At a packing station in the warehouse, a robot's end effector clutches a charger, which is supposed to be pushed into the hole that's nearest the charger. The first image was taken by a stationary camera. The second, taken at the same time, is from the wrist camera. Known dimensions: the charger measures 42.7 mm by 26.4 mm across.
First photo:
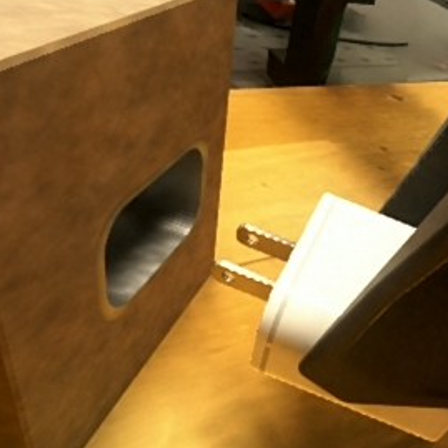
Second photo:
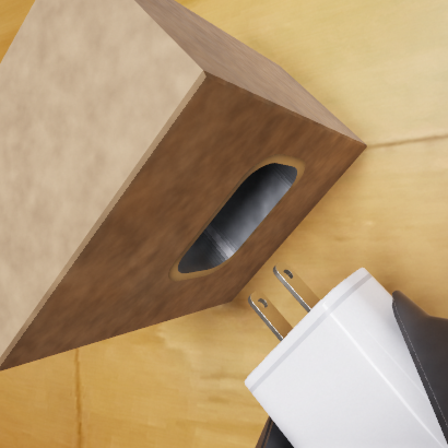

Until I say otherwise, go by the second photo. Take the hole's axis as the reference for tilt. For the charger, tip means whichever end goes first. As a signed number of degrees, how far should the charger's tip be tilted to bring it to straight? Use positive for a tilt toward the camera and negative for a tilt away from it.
-4°
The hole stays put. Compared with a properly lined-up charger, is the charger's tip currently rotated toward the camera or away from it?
The tip is rotated 4° toward the camera.
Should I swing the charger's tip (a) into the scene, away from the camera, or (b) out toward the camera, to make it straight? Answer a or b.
a
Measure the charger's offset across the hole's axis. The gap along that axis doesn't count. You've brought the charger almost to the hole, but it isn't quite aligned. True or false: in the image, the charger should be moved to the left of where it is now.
False
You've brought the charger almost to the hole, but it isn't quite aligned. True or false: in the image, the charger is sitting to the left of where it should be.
True
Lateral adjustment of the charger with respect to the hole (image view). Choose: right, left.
Right
